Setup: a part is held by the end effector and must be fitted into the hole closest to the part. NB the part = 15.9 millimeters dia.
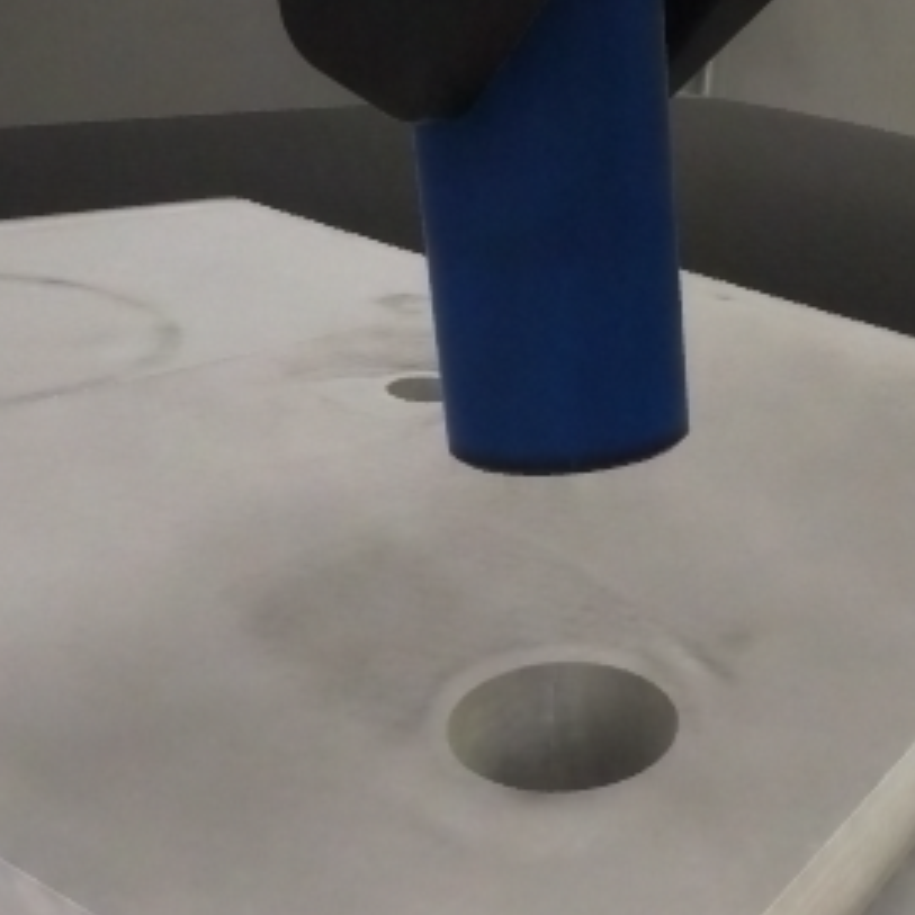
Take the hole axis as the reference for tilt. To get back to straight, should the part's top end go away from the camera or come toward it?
Toward
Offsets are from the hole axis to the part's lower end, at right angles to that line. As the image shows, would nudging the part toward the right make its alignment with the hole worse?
No
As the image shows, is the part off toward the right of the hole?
No
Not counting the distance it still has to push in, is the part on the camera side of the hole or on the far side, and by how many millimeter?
On the camera side, 3.5 mm.
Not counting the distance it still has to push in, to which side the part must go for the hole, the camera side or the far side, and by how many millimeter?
To the far side, 3.5 mm.
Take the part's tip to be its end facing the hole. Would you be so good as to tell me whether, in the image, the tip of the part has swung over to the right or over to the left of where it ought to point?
It has swung 8° over to the right.
